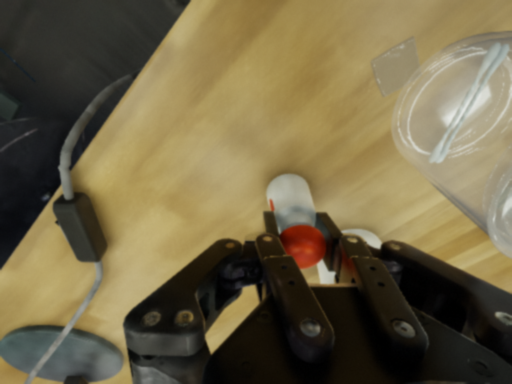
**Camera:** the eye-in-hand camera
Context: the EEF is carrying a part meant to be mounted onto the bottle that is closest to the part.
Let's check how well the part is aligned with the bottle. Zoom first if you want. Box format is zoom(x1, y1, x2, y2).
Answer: zoom(240, 170, 340, 270)
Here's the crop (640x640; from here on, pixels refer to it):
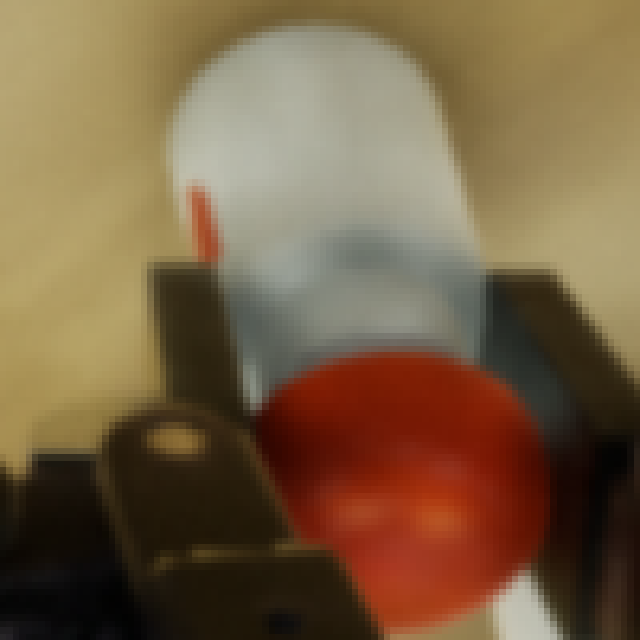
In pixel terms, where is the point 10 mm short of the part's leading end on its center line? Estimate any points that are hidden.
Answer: [399, 549]
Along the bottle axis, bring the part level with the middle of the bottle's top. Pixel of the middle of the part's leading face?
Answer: [362, 393]
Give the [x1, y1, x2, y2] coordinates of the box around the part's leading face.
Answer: [222, 347, 539, 577]
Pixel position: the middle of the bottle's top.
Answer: [371, 414]
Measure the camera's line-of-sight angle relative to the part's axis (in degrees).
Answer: 45.9°
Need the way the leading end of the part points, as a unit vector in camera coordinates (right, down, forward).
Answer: [-0.02, -0.55, 0.84]
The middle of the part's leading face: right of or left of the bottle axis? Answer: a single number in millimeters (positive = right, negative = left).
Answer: -0.3
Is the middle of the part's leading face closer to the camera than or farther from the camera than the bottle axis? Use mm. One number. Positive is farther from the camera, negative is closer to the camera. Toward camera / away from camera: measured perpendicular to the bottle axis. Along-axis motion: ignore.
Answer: -3.2
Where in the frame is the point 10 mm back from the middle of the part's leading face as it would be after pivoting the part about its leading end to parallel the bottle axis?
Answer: [400, 550]
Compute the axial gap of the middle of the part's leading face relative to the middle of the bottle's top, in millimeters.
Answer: 10.4 mm
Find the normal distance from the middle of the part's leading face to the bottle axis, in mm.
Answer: 3.2 mm
